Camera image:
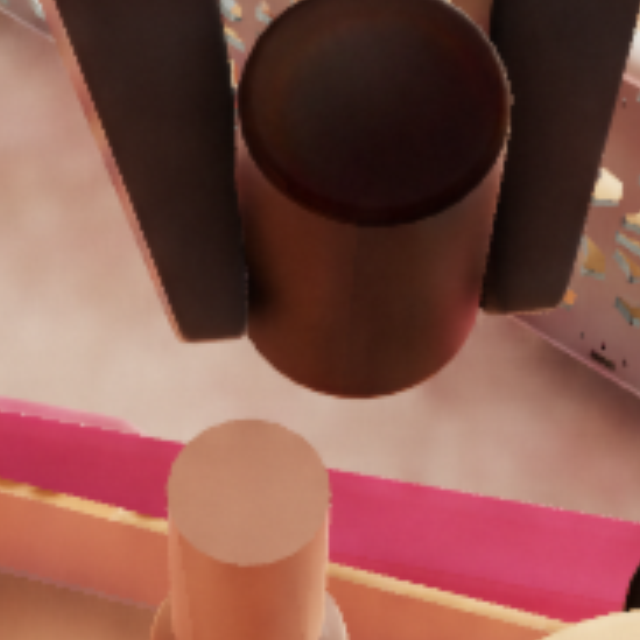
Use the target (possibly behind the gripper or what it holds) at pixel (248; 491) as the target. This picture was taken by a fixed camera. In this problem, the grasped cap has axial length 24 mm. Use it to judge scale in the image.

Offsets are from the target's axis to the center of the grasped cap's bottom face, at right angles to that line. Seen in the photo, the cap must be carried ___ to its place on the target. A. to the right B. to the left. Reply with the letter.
B
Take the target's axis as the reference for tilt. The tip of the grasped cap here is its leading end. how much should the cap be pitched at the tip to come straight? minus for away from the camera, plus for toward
+5°
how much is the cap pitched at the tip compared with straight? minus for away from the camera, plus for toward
-5°
